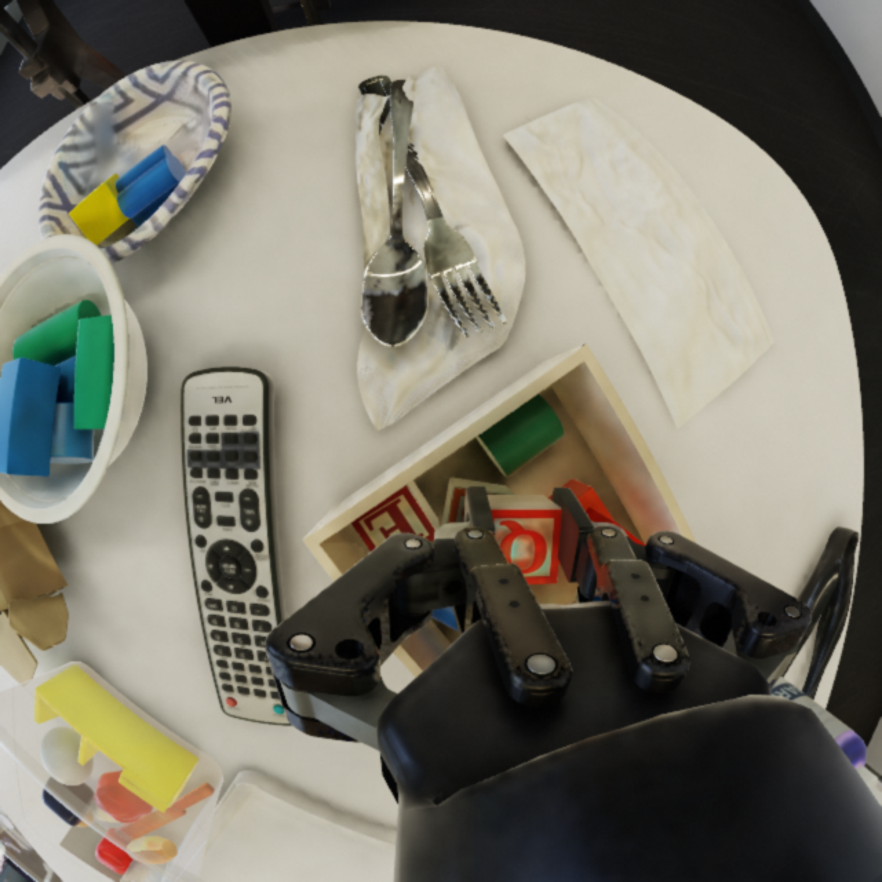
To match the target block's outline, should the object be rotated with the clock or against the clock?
with
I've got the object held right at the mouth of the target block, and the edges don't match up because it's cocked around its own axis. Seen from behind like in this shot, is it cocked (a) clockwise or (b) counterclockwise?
b
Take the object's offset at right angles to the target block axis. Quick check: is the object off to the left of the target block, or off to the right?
It's off to the right.
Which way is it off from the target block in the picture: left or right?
Right
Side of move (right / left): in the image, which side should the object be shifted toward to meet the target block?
Left
